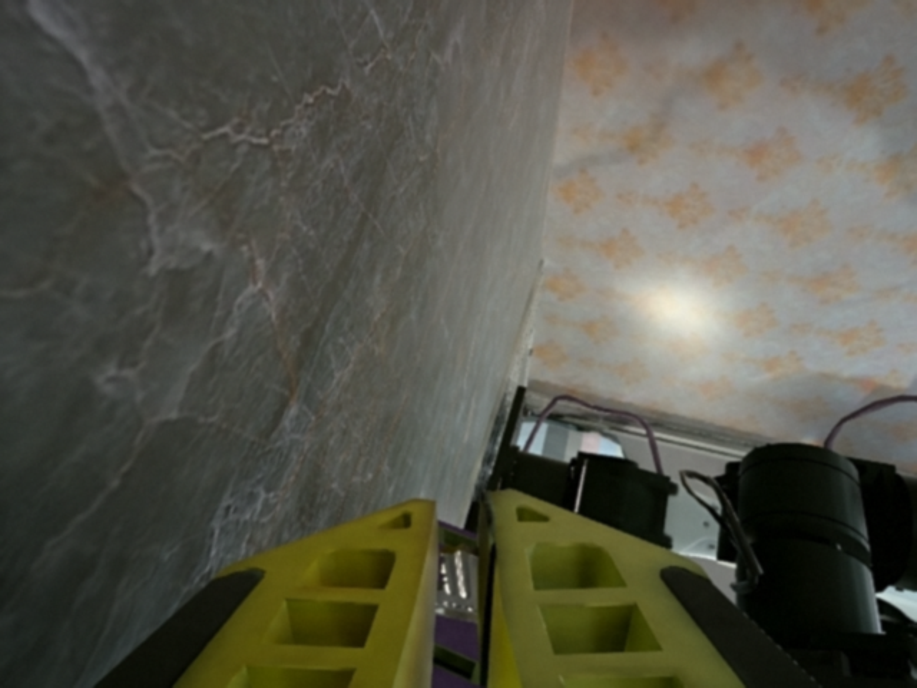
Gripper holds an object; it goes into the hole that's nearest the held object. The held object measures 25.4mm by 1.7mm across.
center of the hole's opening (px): [434, 653]
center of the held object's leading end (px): [466, 617]
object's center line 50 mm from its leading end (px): [461, 549]
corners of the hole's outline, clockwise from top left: [400, 629], [476, 663], [470, 680], [393, 644]
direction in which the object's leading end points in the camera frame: [0.03, 0.64, 0.77]
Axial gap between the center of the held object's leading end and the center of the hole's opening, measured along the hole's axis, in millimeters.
Can't tell exactly when looking along the axis: probably 54 to 76 mm. A look from the side would settle it.
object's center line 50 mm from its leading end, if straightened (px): [464, 532]
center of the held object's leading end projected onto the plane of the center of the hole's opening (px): [468, 675]
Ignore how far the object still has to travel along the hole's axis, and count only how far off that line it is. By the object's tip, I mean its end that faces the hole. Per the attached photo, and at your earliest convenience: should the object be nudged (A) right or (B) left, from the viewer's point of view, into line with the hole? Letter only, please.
B
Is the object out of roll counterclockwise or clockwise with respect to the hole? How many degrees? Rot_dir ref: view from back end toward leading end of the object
counterclockwise, 12°
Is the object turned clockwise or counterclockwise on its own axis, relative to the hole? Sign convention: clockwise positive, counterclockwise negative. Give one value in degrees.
-12
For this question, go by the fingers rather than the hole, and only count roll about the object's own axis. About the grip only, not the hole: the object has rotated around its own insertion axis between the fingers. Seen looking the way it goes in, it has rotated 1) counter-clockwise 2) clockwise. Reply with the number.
2
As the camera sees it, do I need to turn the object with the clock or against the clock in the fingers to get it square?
against
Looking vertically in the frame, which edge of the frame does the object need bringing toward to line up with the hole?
The top edge
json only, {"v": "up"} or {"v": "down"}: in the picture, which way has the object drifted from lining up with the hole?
{"v": "down"}
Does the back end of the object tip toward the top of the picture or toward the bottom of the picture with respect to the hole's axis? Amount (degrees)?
down, 4°
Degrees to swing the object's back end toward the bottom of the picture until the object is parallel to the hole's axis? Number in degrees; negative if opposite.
-4
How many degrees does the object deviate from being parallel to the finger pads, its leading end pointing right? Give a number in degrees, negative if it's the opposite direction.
+2
